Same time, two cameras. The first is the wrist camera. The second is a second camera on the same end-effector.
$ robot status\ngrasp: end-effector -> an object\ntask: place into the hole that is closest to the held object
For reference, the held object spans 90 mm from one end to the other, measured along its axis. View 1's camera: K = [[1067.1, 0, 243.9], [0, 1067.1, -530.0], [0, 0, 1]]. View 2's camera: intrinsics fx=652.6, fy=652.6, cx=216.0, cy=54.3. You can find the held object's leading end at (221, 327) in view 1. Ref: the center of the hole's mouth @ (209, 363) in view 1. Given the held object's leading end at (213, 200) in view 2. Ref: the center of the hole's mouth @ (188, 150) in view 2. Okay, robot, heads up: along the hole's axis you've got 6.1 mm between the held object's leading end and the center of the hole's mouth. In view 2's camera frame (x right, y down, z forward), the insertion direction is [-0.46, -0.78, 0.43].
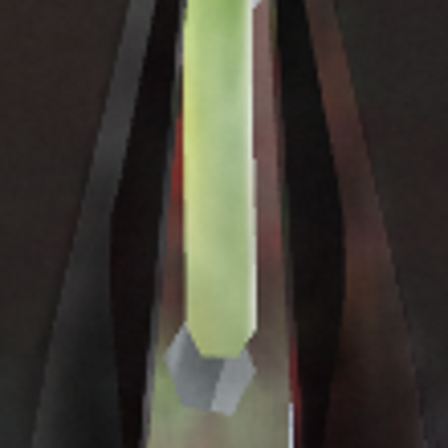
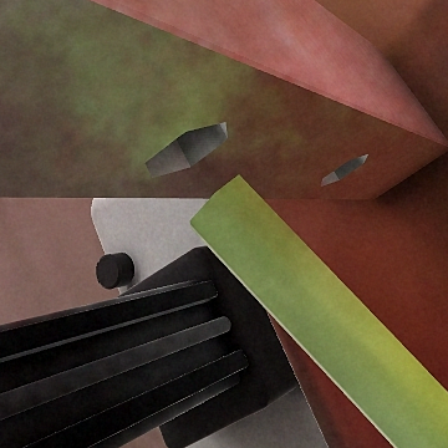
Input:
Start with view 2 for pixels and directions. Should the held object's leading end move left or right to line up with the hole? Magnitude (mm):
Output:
0.1 mm right
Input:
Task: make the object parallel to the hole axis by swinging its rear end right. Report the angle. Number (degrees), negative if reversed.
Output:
-14
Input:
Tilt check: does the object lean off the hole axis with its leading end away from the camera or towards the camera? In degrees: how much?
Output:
6° towards
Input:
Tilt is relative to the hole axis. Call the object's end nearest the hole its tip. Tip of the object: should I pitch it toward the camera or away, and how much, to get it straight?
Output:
Away, 6°
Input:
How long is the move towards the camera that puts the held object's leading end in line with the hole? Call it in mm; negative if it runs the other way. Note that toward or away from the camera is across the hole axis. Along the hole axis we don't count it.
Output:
0.3
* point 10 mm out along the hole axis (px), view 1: (225, 308)
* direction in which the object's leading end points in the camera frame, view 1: [-0.02, 0.99, 0.16]
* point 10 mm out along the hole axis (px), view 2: (231, 232)
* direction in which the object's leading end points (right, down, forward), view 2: [-0.67, -0.68, 0.29]
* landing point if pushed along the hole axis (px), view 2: (188, 151)
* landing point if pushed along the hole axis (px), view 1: (211, 361)
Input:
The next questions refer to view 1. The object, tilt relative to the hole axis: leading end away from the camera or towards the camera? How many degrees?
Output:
9° towards
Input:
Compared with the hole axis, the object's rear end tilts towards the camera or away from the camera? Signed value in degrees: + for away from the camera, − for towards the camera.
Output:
9
